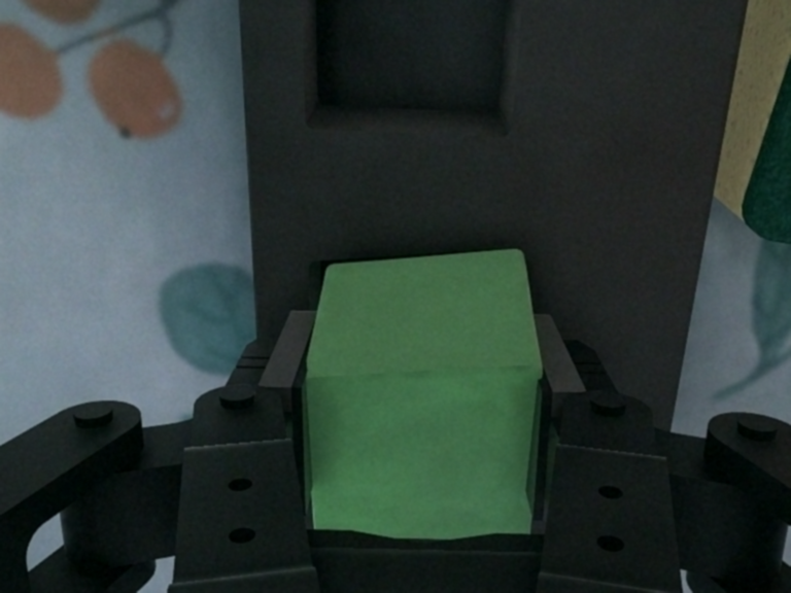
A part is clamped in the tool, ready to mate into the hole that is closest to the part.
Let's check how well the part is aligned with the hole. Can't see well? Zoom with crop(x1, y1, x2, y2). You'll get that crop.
crop(130, 110, 570, 550)
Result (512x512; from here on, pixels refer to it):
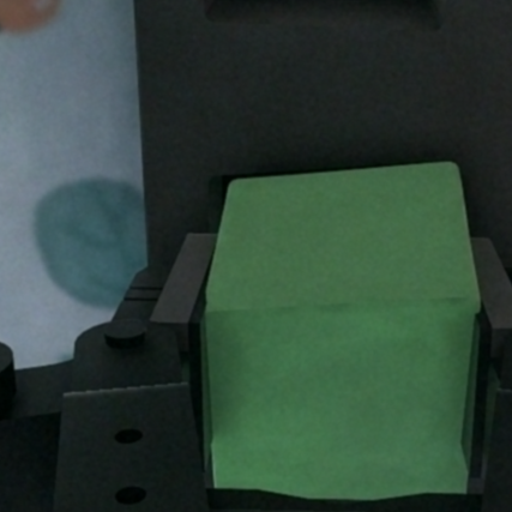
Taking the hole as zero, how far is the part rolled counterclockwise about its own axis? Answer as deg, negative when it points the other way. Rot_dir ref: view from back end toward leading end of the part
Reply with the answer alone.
1.5
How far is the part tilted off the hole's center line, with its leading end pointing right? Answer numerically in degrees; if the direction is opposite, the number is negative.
0.6
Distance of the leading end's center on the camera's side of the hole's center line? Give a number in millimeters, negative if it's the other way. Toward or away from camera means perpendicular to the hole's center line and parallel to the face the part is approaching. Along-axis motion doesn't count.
2
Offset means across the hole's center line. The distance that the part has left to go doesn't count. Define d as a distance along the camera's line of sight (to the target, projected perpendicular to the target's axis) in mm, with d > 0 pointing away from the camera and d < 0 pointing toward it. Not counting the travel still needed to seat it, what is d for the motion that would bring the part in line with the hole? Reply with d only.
2
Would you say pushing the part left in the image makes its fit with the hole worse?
No
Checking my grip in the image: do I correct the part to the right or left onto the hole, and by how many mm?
Left, 4 mm
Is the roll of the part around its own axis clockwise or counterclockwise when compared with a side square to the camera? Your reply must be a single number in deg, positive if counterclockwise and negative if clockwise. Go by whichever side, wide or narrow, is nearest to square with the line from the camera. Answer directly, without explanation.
-1.1
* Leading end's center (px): (341, 257)
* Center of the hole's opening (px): (318, 262)
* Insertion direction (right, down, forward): [0.01, -0.40, 0.92]
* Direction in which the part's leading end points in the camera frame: [0.02, -0.49, 0.87]
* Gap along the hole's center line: 3 mm
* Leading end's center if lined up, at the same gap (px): (318, 270)
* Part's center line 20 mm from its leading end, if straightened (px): (344, 314)
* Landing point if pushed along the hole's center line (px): (341, 249)
